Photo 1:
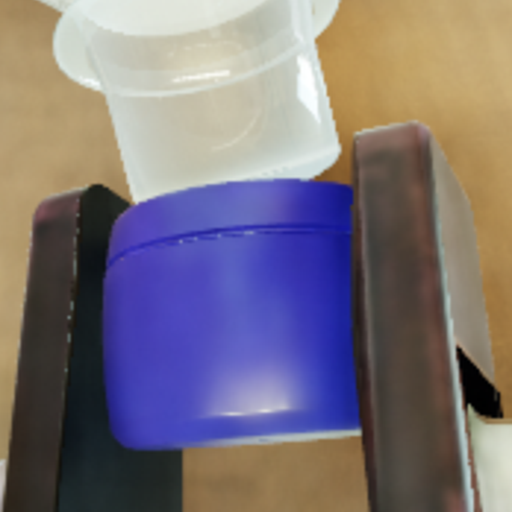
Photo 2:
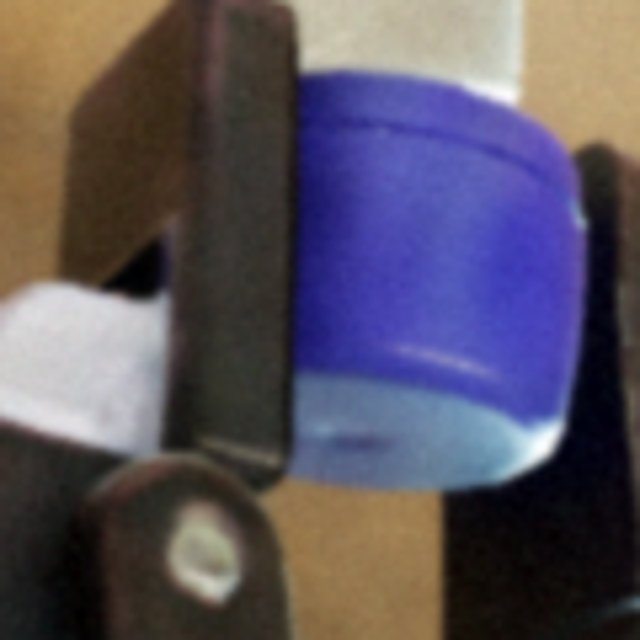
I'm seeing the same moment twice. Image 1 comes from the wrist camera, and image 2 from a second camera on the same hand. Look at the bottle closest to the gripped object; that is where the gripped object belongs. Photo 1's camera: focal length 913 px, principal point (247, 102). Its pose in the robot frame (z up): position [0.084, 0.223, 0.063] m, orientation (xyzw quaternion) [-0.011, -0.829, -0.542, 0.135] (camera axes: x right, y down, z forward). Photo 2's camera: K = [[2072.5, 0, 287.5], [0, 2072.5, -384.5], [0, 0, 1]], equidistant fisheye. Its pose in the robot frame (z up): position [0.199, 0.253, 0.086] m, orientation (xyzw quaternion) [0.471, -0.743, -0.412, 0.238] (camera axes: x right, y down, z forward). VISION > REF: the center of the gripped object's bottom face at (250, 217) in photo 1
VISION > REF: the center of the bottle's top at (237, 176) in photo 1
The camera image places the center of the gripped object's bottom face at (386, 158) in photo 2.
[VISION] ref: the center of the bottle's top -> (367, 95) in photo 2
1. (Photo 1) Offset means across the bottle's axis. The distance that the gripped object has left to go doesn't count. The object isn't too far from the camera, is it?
No, it isn't.

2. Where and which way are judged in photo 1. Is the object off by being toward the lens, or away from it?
Toward the lens, 2 mm.

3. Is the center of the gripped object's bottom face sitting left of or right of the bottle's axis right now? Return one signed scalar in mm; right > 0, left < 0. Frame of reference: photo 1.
0

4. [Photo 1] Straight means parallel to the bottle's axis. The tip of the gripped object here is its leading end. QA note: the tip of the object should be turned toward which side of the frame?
Left

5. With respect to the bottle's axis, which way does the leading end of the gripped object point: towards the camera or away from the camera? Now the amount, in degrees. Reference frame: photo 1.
0°
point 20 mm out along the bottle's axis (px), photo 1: (284, 362)
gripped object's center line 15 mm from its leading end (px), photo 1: (260, 366)
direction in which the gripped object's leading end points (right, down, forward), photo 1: [-0.07, -0.93, 0.37]
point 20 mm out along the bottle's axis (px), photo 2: (361, 354)
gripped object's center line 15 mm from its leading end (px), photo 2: (360, 346)
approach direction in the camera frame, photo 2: [0.03, -0.84, 0.55]
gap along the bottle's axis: 5 mm
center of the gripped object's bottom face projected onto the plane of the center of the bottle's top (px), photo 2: (387, 92)
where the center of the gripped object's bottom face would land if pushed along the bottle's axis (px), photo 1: (238, 171)

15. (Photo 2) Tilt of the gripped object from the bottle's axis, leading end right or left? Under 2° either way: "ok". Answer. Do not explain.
right
